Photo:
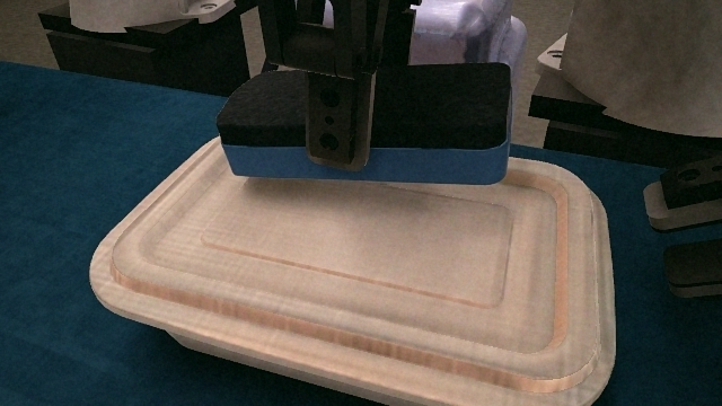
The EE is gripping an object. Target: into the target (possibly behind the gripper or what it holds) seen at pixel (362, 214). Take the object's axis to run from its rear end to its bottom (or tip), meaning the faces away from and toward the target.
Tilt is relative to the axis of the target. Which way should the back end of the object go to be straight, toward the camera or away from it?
Toward the camera, by 2°.

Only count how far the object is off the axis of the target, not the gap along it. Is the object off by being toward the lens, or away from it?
Away from the lens, 27.5 mm.

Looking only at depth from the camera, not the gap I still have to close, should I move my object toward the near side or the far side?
Toward the near side.

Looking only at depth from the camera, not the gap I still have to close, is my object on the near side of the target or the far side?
It's on the far side.

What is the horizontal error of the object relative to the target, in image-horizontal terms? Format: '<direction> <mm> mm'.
right 1.9 mm

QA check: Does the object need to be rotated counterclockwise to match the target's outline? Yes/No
No

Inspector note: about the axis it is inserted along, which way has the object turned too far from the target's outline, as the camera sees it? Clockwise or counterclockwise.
counterclockwise

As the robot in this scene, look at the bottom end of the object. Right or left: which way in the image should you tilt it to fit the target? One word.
left

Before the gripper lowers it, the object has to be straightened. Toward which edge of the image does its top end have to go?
Right
